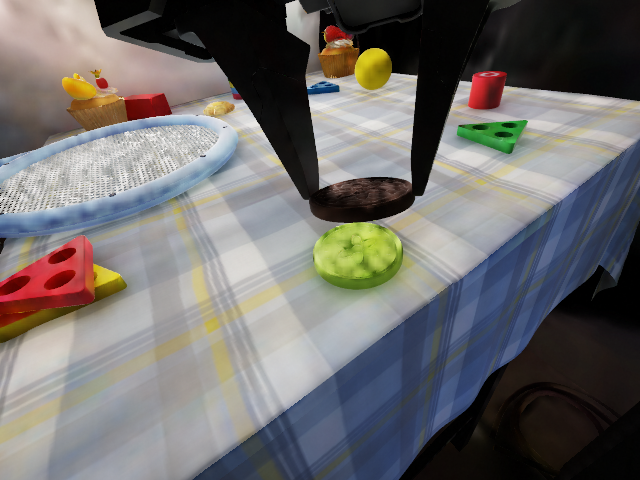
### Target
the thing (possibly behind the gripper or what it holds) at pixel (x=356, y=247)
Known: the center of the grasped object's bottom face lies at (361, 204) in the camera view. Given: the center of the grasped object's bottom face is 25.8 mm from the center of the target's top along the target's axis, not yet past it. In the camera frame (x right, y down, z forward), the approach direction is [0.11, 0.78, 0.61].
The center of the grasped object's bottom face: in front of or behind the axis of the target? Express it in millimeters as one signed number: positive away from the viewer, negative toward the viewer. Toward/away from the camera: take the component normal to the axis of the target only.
-2.7
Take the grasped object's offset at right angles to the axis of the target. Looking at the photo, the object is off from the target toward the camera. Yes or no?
Yes
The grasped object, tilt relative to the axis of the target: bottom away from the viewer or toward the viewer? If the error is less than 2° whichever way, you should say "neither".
toward
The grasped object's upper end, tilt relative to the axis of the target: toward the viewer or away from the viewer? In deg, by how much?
away, 12.0°
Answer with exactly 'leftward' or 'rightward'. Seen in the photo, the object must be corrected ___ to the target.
leftward
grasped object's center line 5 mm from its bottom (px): (359, 193)
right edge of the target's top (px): (403, 245)
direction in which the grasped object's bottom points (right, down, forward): [0.17, 0.89, 0.43]
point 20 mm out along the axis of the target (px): (355, 213)
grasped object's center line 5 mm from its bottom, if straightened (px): (360, 194)
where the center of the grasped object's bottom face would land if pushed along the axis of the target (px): (362, 250)
